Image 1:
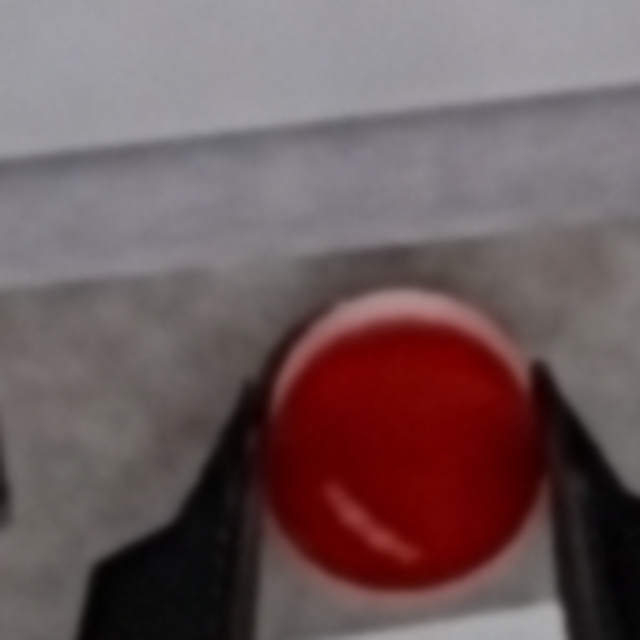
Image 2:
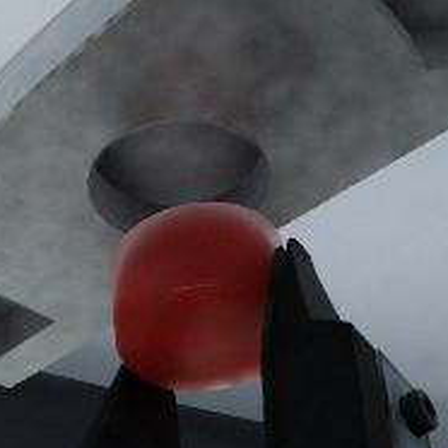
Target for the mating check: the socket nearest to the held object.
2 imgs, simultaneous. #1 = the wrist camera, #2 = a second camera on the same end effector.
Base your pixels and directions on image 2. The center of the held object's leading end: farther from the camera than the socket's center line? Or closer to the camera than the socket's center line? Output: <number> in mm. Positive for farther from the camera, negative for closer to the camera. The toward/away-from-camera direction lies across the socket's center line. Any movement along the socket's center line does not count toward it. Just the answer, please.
6.1

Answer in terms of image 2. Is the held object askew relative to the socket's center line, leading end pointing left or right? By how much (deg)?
5° left

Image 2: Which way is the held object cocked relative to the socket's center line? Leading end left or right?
Left

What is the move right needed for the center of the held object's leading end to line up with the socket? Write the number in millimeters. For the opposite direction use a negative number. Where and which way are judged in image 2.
-2.1
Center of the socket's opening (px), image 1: (376, 413)
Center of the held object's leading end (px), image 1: (402, 410)
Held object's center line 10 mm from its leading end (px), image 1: (404, 446)
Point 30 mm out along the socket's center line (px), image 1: (403, 524)
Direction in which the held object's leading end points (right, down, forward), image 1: [-0.10, -0.24, 0.97]
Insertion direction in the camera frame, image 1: [-0.20, -0.24, 0.95]
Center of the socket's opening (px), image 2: (179, 186)
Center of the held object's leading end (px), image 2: (197, 265)
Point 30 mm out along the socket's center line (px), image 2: (189, 327)
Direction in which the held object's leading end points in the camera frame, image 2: [-0.16, -0.77, 0.62]
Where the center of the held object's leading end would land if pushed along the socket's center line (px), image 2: (192, 207)
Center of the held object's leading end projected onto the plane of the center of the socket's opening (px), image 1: (390, 369)

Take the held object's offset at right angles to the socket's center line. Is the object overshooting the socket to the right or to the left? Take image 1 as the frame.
right
